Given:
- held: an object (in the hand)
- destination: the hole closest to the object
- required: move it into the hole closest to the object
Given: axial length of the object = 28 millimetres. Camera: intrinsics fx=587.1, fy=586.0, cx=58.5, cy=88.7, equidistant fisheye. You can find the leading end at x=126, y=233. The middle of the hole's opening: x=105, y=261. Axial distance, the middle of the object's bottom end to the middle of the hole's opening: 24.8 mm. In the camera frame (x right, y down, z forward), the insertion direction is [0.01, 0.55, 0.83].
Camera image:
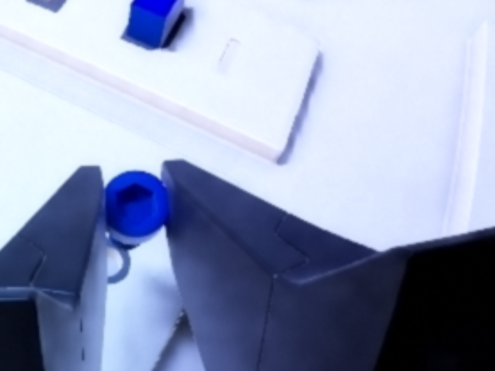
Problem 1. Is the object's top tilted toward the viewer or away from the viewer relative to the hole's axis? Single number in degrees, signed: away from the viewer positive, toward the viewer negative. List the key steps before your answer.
If it were straight, the object would be seen about 20° from end-on
It's seen about 12° from end-on
Its top leans 20 - 12 = 8° toward the viewer, so its leading end points away from the viewer
Answer: -8
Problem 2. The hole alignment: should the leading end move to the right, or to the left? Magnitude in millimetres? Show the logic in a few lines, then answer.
Leading end at x=126, y=233, hole at x=105, y=261
Gap along the axis ≈ 24.8 mm
Pushed straight in, it lands at x=117, y=264
Its miss has a component of 11.6 px to the right
Scale that way ≈ 3.8 px/mm
Offset = 11.6 / 3.8 = 3.1 mm
Answer: Left, 3.1 mm
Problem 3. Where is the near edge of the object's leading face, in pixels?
x=122, y=250
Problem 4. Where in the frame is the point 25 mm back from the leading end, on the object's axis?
x=134, y=207
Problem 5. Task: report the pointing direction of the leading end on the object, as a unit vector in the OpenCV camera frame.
[0.05, 0.42, 0.90]
